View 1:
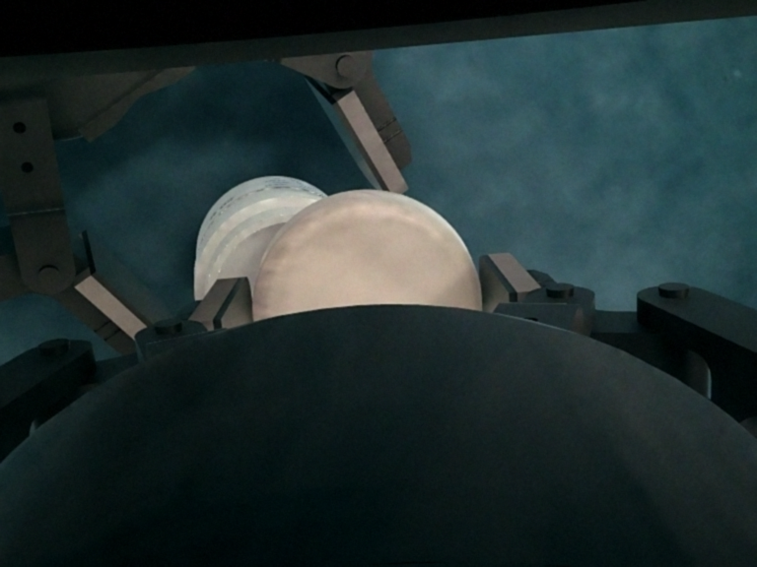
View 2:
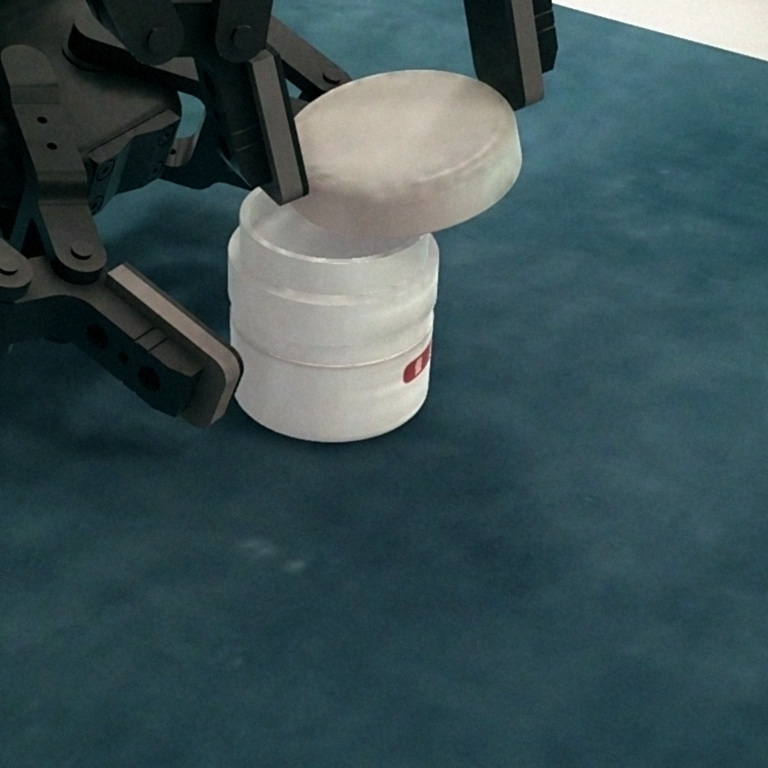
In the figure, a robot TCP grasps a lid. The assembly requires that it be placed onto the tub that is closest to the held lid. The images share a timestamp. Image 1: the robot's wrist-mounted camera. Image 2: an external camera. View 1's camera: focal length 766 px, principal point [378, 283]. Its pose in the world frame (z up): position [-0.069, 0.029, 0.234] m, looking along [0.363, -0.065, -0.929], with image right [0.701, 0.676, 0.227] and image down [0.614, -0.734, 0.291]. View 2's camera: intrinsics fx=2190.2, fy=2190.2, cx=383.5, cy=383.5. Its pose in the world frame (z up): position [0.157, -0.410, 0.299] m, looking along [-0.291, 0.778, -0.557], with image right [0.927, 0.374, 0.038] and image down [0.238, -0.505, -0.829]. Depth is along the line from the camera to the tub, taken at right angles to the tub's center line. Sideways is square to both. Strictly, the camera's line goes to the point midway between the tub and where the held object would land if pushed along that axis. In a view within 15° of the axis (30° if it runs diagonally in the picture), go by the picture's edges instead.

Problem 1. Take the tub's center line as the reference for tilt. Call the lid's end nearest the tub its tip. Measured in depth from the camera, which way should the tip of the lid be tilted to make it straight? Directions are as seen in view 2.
Toward the camera

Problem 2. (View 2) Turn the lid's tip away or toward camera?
toward

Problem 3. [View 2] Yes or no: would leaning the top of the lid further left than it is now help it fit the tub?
no

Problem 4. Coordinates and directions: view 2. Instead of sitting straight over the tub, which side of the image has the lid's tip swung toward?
Right

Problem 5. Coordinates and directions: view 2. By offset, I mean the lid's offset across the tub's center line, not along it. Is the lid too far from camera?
Yes
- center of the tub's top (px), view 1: [294, 298]
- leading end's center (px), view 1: [367, 299]
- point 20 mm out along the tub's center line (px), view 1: [304, 325]
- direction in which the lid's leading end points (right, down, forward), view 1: [-0.04, -0.30, 0.95]
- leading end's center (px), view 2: [403, 171]
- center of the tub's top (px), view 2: [334, 214]
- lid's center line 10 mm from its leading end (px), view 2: [397, 134]
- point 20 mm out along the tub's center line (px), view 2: [337, 137]
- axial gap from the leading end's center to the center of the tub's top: 7.7 mm
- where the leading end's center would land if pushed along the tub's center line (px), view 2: [401, 200]
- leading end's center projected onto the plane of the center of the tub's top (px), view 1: [360, 289]

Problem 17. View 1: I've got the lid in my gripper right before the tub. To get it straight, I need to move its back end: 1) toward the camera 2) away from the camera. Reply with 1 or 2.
2

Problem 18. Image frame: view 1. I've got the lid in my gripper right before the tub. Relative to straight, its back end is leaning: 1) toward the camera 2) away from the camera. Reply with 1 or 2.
1
